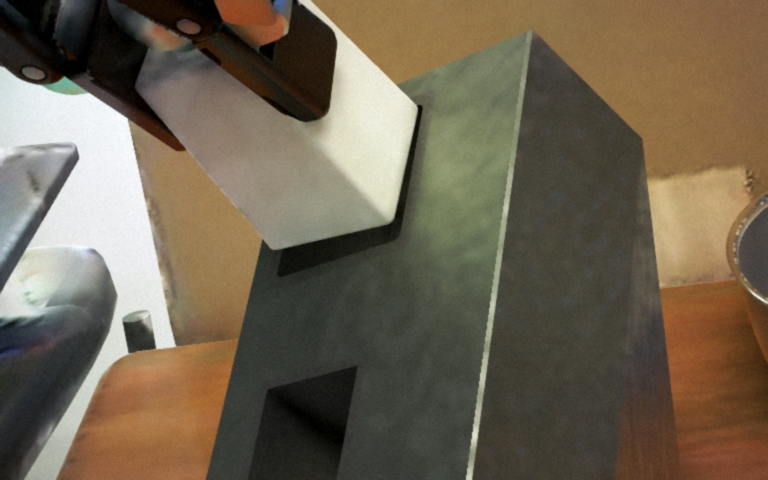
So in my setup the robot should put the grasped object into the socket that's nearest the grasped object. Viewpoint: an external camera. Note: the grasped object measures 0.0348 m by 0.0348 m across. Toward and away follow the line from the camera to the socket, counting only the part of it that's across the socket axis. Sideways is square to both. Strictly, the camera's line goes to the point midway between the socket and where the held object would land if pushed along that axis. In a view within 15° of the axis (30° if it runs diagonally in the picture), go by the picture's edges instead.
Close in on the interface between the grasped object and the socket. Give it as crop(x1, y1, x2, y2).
crop(220, 50, 510, 340)
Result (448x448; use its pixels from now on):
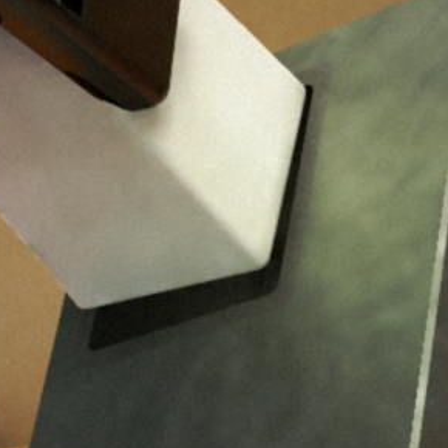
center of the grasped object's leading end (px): [195, 200]
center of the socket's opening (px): [200, 218]
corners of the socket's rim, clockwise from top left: [131, 152], [314, 81], [277, 292], [86, 353]
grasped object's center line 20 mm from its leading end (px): [120, 119]
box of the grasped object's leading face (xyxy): [79, 87, 310, 313]
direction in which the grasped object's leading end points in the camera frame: [0.53, 0.56, 0.63]
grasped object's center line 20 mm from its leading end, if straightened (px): [106, 129]
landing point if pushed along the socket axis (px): [208, 211]
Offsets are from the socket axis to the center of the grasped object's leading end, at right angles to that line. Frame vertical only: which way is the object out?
Toward the top
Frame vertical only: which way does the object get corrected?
Toward the bottom
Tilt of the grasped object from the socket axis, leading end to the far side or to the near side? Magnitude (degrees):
far side, 3°
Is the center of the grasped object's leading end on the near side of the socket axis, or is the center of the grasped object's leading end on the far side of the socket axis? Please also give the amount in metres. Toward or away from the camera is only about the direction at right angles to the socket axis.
near side, 0.0006 m
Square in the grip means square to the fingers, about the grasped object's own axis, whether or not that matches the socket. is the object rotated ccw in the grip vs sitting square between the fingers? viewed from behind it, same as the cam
yes
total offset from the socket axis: 0.0018 m
